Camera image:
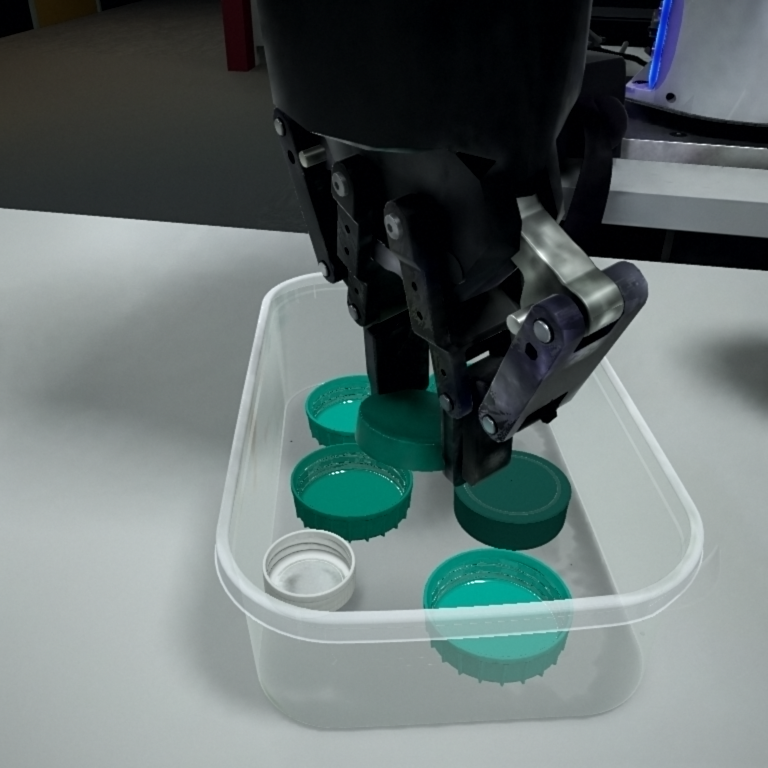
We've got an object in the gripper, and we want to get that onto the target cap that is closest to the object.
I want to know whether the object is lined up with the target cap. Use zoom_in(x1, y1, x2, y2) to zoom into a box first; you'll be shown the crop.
zoom_in(280, 260, 650, 630)
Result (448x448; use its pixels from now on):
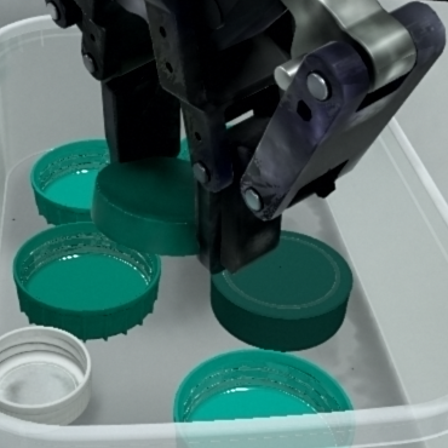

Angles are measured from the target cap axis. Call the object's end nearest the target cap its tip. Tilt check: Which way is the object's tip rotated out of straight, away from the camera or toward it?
The tip is rotated 6° toward the camera.

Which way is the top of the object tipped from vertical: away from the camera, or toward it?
away

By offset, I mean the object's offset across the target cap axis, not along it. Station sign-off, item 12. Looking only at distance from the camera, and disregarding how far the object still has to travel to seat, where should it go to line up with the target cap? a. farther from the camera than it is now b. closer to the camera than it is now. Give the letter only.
b

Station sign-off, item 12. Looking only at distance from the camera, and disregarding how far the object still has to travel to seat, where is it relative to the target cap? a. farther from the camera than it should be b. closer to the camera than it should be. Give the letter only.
a

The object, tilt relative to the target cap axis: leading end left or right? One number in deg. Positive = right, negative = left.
-6
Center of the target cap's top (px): (87, 262)
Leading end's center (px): (162, 218)
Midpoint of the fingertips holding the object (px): (185, 208)
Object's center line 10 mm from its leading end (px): (166, 187)
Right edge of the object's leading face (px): (234, 225)
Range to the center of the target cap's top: 26.7 cm
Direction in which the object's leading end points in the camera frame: [-0.11, 0.90, 0.43]
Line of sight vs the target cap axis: 52°
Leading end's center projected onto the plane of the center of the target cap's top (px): (162, 231)
